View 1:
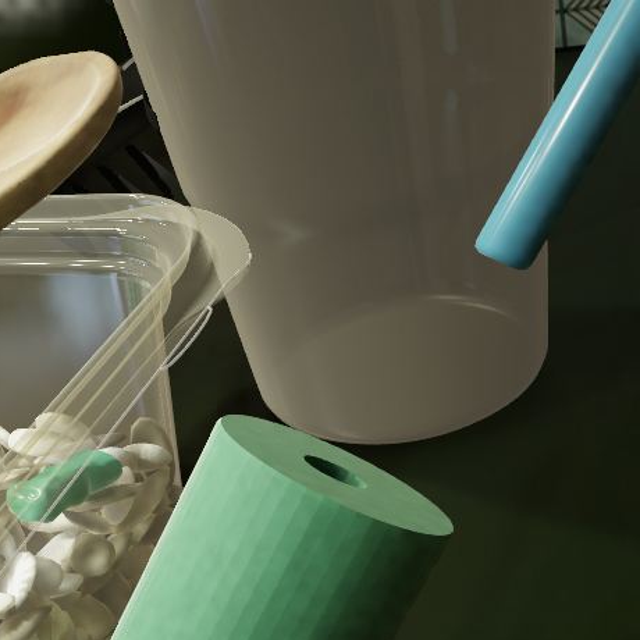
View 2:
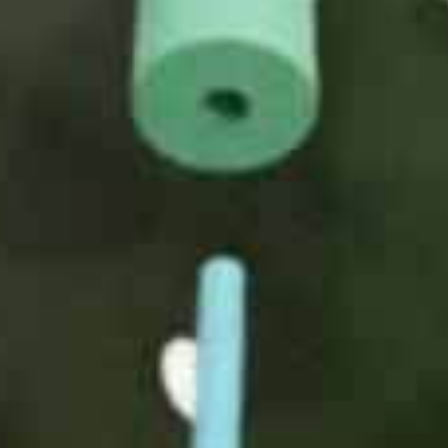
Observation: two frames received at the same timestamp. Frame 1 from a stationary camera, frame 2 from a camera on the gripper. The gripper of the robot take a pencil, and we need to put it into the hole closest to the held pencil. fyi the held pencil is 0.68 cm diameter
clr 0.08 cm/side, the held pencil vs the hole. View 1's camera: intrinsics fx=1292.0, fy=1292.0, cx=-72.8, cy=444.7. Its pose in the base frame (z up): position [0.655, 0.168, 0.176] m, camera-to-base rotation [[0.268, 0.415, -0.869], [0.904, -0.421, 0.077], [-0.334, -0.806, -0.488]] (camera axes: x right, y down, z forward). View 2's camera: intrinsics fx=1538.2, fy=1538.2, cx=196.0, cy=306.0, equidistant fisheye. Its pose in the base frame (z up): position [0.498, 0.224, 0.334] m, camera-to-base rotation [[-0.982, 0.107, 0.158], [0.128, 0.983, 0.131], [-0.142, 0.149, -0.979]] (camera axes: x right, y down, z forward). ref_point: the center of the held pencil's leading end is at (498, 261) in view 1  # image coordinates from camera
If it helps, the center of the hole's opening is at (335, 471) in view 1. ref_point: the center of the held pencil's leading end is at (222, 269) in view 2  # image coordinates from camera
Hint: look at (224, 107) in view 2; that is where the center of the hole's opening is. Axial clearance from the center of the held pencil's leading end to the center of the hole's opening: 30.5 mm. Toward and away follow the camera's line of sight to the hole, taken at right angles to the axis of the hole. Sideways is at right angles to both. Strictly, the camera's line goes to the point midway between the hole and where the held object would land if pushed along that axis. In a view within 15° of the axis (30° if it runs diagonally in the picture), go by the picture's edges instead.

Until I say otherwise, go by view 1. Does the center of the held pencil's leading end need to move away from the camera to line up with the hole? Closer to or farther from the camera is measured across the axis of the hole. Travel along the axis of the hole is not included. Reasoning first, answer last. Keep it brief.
View 1: leading end at (498, 261), hole at (335, 471)
View 2: leading end at (222, 269), hole at (224, 107)
Let g be the gap along the axis, d the offset away from view 1's camera, and s the offset to the right in view 1
s ≈ 5.3 mm
In view 1 it looks 30.5 mm out along the axis: 0.98 g + 0.2 d = 30.5
In view 2 it looks 0.0 mm across the axis (right is positive): 0.85 d - 0.52 s = 0.0
Solving: g = 30.5 mm, d = 3.2 mm
=> No
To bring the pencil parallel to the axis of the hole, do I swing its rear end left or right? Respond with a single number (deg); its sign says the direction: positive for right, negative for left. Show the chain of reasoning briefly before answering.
Leading end at (498, 261)
20 mm back along its center line: (591, 100)
If it were straight, that would be at (586, 98)
The difference has a component of 4.4 px right
At about 9.38 px/mm, that's 4.4 / 9.38 = 0.5 mm
Its rear end leans asin(0.5 / 20) = 1° that way, so its leading end points left
=> -1
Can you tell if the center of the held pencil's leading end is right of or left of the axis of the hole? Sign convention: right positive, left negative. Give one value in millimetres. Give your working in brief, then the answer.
Leading end at (498, 261), hole at (335, 471)
Gap along the axis ≈ 30.5 mm
Pushed straight in, it lands at (377, 486)
Its miss has a component of 44.1 px right
Scale that way ≈ 8.39 px/mm
Offset = 44.1 / 8.39 = 5.3 mm
=> 5.3
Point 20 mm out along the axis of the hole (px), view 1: (412, 325)
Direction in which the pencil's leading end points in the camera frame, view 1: [-0.38, 0.87, 0.33]
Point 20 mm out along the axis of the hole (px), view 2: (223, 193)
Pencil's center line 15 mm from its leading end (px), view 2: (219, 344)
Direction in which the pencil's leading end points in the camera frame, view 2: [0.04, -0.78, 0.62]
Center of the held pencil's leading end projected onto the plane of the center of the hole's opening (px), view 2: (224, 133)
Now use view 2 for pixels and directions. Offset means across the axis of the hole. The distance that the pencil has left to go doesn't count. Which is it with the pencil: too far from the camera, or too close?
Too far from the camera, 6.1 mm.
